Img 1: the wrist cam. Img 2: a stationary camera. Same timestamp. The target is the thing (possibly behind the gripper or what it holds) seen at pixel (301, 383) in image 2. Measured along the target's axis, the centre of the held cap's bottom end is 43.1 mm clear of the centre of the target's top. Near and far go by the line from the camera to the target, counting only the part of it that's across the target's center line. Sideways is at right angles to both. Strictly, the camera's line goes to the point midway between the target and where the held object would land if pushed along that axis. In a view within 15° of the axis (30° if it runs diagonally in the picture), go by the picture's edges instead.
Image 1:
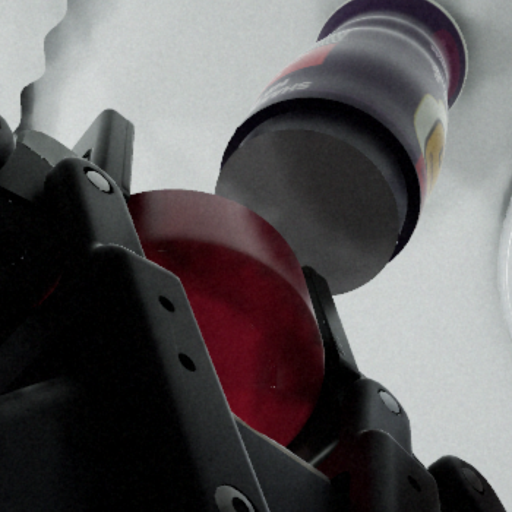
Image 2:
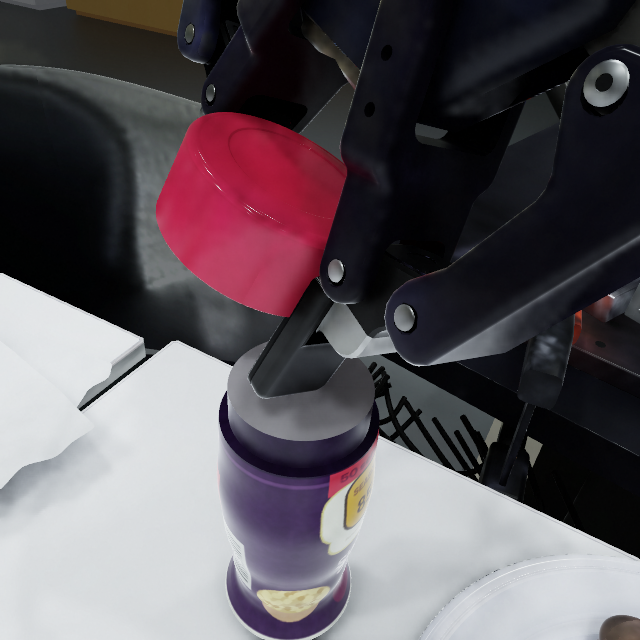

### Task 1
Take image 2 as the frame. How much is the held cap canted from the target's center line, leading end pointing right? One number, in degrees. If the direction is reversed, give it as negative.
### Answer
-24
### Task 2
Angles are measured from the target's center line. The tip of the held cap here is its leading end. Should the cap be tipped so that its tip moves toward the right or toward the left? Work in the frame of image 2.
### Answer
Its tip should move toward the right.
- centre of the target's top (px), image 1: (302,217)
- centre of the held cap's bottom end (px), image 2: (257,243)
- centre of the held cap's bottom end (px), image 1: (171,313)
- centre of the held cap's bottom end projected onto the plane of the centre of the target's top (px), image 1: (245,207)
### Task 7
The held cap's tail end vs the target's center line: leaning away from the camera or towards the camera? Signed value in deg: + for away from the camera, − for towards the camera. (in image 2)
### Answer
-3
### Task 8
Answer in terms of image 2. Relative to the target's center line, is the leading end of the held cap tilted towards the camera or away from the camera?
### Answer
away
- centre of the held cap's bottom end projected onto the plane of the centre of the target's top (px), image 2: (257,373)
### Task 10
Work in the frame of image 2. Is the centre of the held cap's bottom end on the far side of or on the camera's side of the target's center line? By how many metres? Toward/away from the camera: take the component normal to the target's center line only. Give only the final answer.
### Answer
far side, 0.0039 m
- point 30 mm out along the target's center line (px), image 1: (262,289)
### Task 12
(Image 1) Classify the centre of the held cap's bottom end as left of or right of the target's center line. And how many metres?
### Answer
left, 0.0121 m
